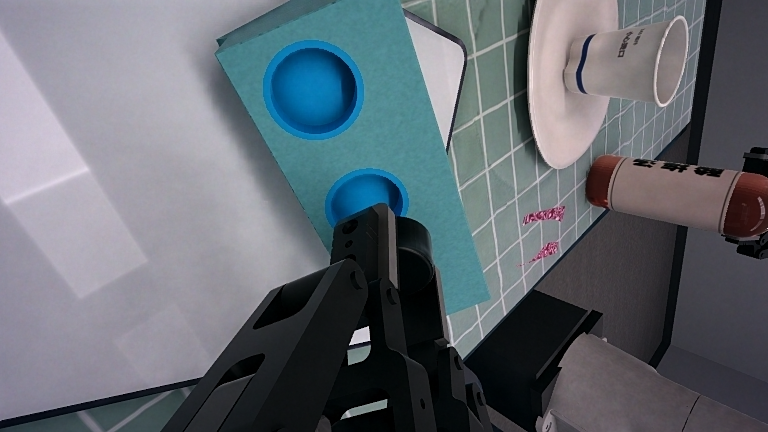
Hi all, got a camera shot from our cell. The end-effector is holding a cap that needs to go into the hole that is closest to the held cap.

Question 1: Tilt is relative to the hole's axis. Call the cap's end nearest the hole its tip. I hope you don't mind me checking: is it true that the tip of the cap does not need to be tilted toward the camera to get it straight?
Yes

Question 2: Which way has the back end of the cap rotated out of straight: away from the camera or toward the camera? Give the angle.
Away from the camera, 10°

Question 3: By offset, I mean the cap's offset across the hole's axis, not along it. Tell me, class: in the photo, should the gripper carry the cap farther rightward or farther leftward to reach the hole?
It should carry it farther leftward.

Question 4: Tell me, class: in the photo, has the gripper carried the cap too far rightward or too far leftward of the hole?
It has carried it too far rightward.

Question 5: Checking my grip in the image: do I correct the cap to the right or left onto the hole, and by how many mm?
Left, 6.9 mm

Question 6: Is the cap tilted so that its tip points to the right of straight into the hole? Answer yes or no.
yes

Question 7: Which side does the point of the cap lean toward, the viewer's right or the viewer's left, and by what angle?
The viewer's right, 10°

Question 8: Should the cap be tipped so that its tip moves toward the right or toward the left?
Its tip should move toward the left.
